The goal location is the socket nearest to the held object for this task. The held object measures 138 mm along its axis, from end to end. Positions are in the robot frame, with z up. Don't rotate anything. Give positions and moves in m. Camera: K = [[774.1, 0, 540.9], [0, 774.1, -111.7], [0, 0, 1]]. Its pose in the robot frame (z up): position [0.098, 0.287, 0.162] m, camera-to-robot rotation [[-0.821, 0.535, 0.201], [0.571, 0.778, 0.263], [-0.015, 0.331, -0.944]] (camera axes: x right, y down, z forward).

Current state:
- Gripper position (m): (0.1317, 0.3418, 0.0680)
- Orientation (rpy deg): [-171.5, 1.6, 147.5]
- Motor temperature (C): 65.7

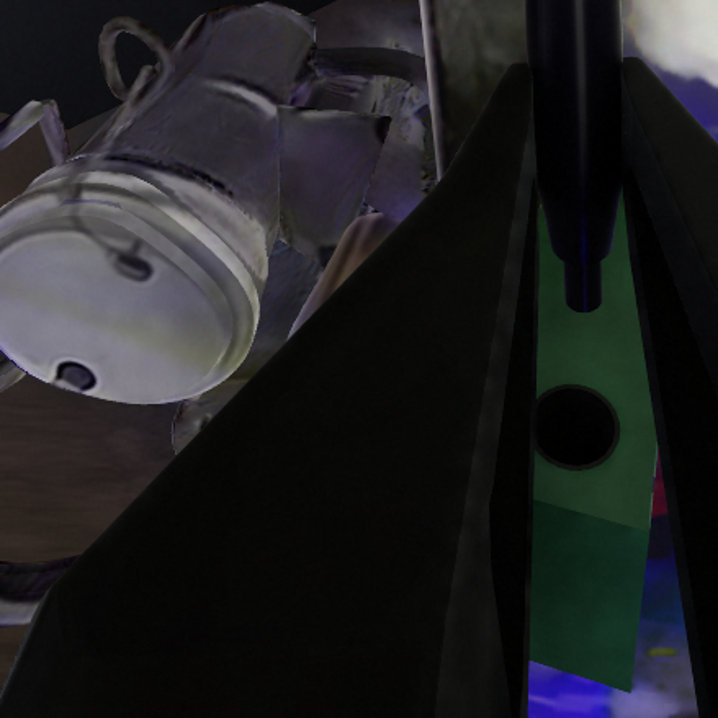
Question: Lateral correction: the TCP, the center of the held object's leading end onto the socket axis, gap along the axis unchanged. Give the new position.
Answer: (0.1318, 0.3417, 0.0678)
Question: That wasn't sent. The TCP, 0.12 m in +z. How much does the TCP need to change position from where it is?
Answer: (0.0000, 0.0000, 0.1200)
